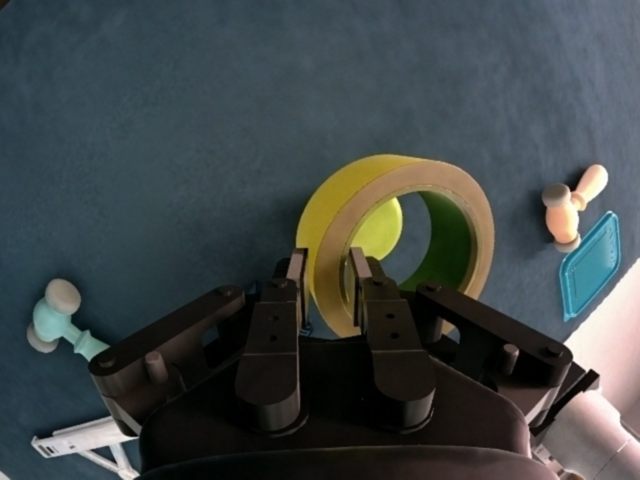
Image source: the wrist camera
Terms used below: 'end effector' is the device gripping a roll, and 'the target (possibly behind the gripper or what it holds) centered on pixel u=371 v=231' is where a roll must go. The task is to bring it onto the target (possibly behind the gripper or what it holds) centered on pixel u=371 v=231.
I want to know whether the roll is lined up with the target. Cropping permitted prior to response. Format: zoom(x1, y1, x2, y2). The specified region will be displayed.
zoom(240, 110, 470, 340)
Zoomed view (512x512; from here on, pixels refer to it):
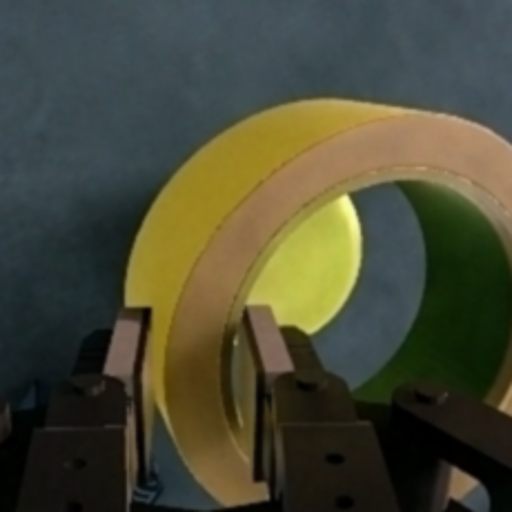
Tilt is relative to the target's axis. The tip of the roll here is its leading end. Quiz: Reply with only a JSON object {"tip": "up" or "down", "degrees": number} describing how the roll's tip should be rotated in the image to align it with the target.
{"tip": "down", "degrees": 2}
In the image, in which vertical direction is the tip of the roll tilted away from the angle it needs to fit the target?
Up
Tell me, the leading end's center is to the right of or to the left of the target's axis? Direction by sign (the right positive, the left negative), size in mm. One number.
4.3
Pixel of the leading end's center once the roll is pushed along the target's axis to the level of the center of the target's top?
(306, 281)
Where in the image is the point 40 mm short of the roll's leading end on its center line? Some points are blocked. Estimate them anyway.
(376, 334)
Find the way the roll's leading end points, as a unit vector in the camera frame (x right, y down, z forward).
[-0.22, -0.29, 0.93]
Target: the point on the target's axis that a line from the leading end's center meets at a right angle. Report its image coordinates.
(296, 273)
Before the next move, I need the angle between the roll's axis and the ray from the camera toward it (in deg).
29 degrees
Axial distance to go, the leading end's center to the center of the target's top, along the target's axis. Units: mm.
3.5 mm
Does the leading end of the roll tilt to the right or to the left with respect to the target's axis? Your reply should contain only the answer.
left
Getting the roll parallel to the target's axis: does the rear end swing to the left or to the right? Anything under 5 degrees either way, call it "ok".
ok
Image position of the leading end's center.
(310, 284)
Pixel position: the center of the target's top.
(292, 270)
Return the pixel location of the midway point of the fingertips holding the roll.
(196, 360)
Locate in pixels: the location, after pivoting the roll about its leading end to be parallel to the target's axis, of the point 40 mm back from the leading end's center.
(370, 330)
